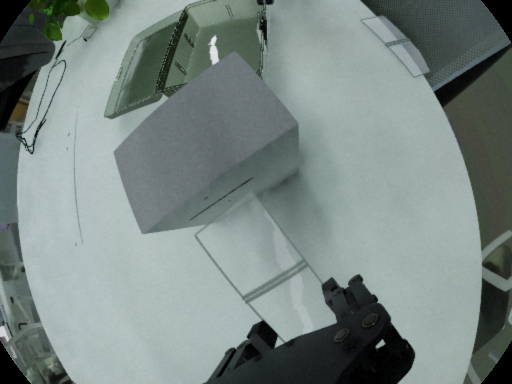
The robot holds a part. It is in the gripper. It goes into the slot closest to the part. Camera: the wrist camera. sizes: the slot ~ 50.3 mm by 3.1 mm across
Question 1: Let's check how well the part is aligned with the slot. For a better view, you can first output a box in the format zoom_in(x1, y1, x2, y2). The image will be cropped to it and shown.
zoom_in(140, 114, 410, 384)
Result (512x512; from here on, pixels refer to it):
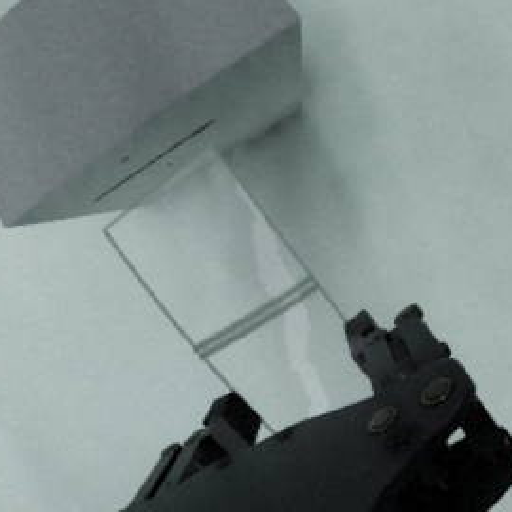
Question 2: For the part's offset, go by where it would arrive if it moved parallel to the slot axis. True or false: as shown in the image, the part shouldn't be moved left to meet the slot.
True
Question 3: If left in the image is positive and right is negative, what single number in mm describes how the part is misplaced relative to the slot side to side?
+3.6 mm
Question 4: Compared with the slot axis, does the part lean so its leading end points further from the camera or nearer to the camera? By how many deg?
Nearer, 4°
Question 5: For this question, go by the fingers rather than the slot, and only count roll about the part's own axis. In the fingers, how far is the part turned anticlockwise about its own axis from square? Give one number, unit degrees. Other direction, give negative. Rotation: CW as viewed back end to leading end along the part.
1
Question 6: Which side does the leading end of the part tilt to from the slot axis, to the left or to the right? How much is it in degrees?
Left, 6°
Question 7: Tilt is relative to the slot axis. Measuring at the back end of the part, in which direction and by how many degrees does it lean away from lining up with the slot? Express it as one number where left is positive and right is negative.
-6°
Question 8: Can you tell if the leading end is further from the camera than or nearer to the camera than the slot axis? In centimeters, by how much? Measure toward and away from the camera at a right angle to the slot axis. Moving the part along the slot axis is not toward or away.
Unclear from this view: somewhere between 0.90 cm nearer and 0.20 cm further. A closer look or another angle would help.
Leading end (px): [153, 188]
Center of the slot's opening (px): [151, 162]
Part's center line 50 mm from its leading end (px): [246, 310]
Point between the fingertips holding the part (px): [301, 373]
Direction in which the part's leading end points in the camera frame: [-0.60, -0.79, 0.10]
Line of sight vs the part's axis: 83°
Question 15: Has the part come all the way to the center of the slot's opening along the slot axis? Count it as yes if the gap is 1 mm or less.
No
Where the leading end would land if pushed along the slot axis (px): [141, 168]
